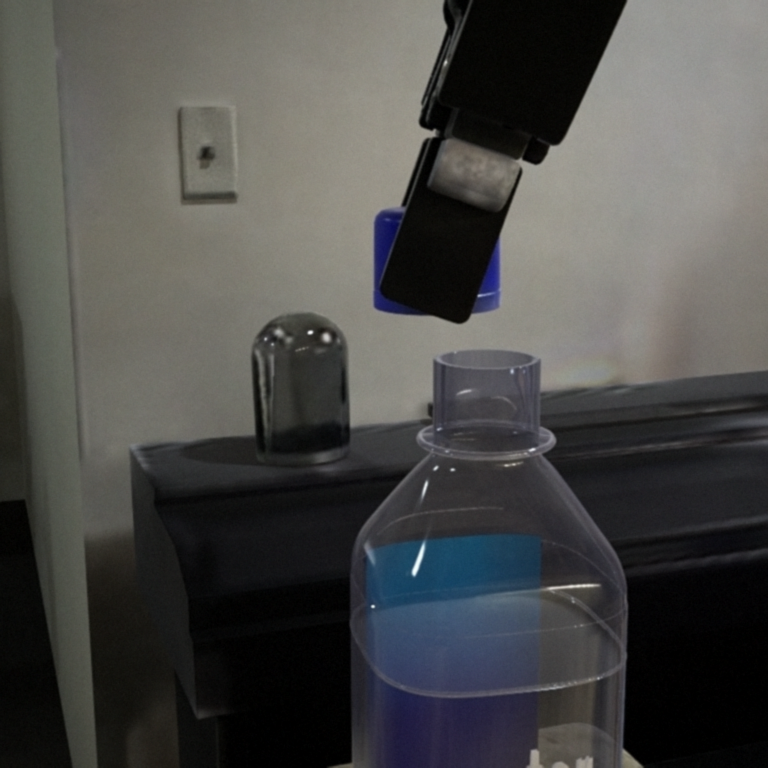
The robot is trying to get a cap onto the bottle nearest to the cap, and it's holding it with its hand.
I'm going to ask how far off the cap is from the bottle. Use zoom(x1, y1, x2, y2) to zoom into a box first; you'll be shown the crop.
zoom(300, 150, 670, 520)
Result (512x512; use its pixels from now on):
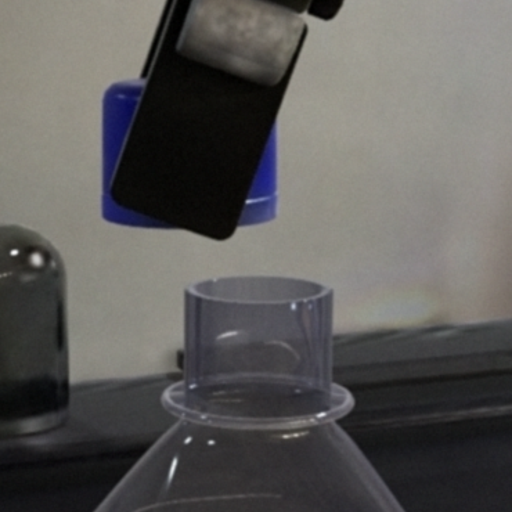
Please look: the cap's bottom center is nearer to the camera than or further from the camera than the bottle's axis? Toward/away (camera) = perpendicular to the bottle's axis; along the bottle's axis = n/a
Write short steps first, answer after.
Bottom at (189, 216), bottle at (258, 289)
Gap along the axis ≈ 10.7 mm
Pushed straight on, it lands at (189, 276)
Its miss has a component of 11.9 px further from the camera
Scale that way ≈ 1.09 px/mm
Offset = 11.9 / 1.09 = 10.9 mm
Answer: Further
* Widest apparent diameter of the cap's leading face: 176 px
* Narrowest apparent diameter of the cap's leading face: 26 px
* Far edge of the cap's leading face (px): (191, 204)
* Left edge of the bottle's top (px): (183, 288)
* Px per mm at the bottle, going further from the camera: 1.1
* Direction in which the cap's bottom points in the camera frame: [0.01, 0.98, 0.20]
